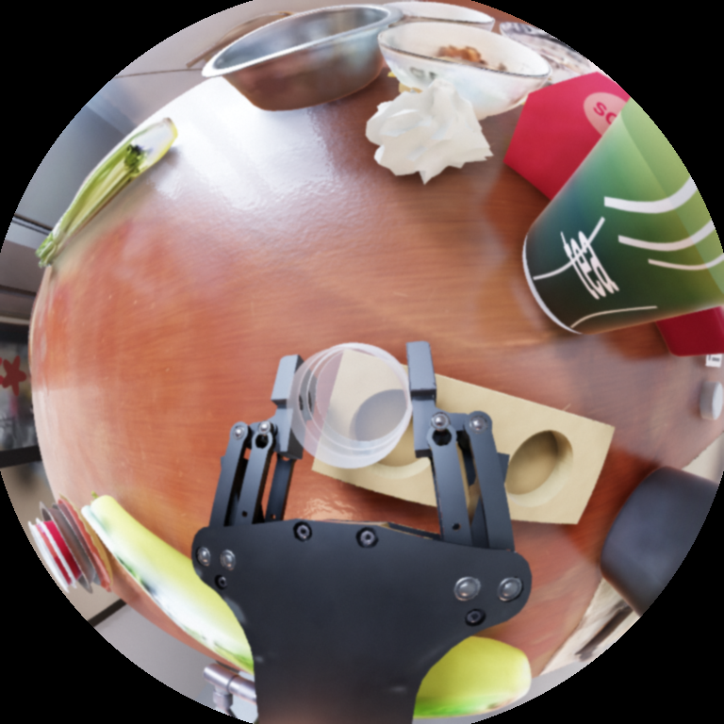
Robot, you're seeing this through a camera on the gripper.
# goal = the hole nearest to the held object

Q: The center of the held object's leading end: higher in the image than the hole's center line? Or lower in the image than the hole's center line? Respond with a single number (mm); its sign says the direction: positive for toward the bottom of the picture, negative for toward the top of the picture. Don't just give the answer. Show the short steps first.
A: Leading end at [360, 396], hole at [395, 436]
Gap along the axis ≈ 11.0 mm
Pushed straight in, it lands at [364, 393]
Its miss has a component of 42.3 px toward the top of the picture
Scale that way ≈ 2.45 px/mm
Offset = 42.3 / 2.45 = 17.3 mm
Answer: -17.3
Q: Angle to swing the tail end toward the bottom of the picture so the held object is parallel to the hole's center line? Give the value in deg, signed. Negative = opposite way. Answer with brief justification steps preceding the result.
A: Leading end at [360, 396]
20 mm back along its center line: [347, 407]
If it were straight, that would be at [350, 402]
The difference has a component of 4.7 px toward the bottom of the picture
At about 3.49 px/mm, that's 4.7 / 3.49 = 1.3 mm
Its tail end leans asin(1.3 / 20) = 4° that way, so its leading end points toward the top of the picture
Answer: -4
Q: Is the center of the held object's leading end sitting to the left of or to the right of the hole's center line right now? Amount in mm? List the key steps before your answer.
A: Leading end at [360, 396], hole at [395, 436]
Gap along the axis ≈ 11.0 mm
Pushed straight in, it lands at [364, 393]
Its miss has a component of 31.2 px to the left
Scale that way ≈ 2.5 px/mm
Offset = 31.2 / 2.5 = 12.5 mm
Answer: left, 12.5 mm
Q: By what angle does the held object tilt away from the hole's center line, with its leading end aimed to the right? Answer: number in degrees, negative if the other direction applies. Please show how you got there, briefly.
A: Leading end at [360, 396]
20 mm back along its center line: [347, 407]
If it were straight, that would be at [350, 402]
The difference has a component of 3.7 px to the left
At about 3.47 px/mm, that's 3.7 / 3.47 = 1.1 mm
Its tail end leans asin(1.1 / 20) = 3° that way, so its leading end points to the right
Answer: 3
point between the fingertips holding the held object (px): [355, 371]
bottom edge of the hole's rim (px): [394, 479]
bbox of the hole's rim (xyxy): [349, 389, 442, 478]
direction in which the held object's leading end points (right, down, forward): [0.19, -0.03, 0.98]
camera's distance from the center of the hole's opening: 10.6 cm
